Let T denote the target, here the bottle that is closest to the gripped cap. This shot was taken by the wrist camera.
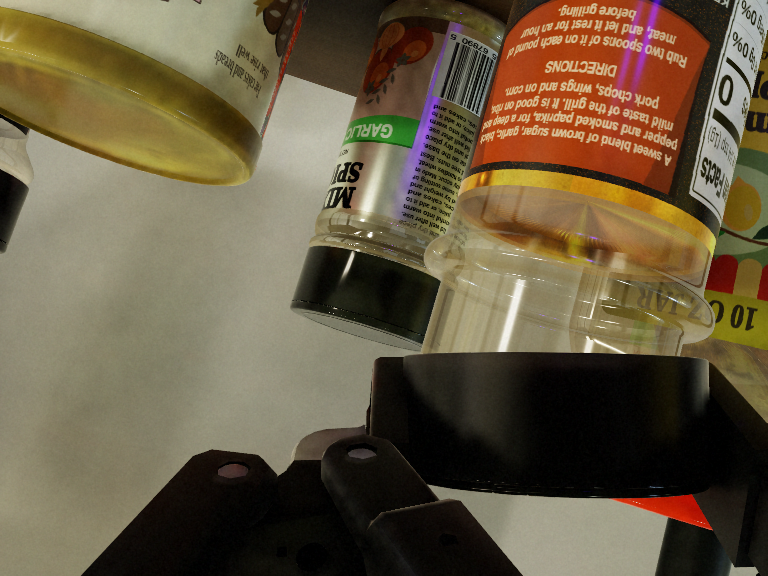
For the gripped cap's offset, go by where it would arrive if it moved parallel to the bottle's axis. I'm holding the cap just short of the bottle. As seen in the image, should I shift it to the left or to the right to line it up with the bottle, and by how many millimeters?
To the left, 0.9 mm

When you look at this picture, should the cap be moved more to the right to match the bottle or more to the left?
left

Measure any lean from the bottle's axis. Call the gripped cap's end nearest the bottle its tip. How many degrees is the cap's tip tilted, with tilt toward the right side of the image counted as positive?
-15°

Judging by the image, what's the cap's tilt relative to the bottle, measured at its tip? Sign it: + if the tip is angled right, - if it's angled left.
-15°

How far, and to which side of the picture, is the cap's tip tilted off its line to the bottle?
15° to the left

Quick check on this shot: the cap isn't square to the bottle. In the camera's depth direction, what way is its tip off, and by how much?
Toward the camera, 5°

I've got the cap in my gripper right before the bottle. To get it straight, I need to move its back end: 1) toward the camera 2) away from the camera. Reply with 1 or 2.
1

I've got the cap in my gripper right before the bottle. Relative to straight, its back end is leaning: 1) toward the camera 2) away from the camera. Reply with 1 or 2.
2
